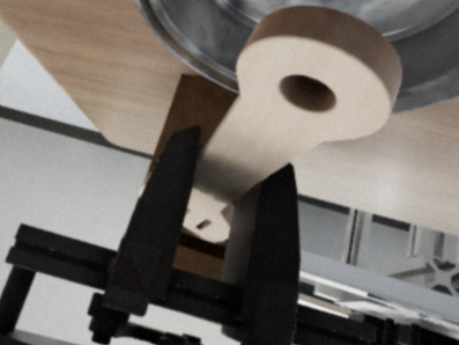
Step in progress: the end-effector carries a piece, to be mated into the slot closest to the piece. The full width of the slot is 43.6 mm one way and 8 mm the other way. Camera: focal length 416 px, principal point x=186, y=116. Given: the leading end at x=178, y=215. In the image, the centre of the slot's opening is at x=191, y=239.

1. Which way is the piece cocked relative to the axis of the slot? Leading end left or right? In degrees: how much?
4 degrees left
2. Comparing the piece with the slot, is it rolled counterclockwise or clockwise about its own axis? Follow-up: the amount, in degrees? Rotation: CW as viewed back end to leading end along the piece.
11 degrees clockwise
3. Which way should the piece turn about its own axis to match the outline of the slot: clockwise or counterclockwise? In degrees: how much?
11 degrees counterclockwise
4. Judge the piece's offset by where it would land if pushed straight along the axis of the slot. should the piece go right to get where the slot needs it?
yes
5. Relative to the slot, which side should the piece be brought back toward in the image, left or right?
Right
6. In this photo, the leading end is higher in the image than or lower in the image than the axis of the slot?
Higher
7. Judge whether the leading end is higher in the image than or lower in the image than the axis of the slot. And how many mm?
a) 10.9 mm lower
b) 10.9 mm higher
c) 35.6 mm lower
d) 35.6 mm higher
b
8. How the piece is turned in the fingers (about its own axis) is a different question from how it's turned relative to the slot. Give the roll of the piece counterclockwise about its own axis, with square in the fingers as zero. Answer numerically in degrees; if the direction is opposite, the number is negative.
-13
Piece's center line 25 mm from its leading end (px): x=187, y=205
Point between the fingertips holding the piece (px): x=224, y=158
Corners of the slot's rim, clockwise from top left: x=151, y=217, x=237, y=245, x=233, y=262, x=145, y=233
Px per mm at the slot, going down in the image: 2.2
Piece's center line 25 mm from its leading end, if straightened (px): x=183, y=208
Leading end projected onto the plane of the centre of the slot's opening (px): x=177, y=216
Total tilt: 5 degrees
